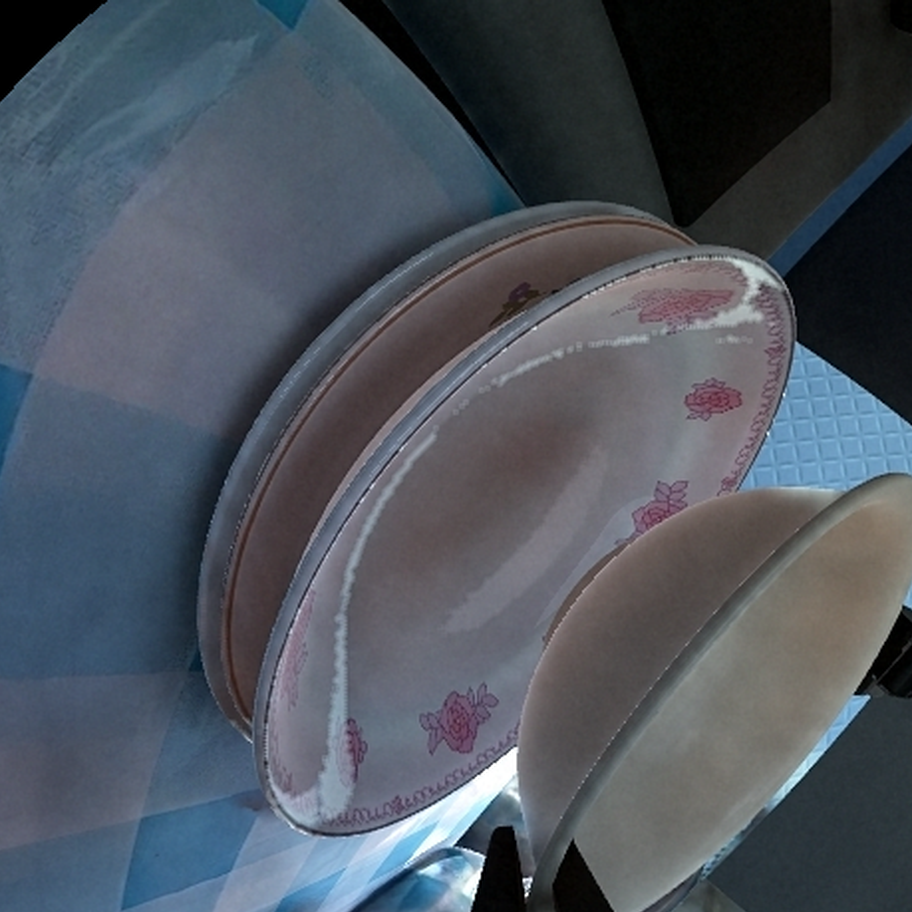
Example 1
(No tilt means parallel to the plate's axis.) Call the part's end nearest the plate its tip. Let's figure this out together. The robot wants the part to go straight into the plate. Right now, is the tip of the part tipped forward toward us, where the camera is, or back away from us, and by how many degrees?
Back away from us, 19 degrees.
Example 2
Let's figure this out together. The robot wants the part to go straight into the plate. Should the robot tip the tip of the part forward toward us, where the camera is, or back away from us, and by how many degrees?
Forward toward us, 19 degrees.
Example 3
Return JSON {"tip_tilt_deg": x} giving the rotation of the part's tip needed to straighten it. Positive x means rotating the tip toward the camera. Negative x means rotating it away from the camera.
{"tip_tilt_deg": 19}
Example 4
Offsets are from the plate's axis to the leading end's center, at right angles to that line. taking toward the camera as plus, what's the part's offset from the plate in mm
+9.7 mm
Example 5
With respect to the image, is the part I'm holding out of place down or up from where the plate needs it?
up
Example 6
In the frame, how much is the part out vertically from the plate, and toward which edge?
1.9 mm, toward the top edge
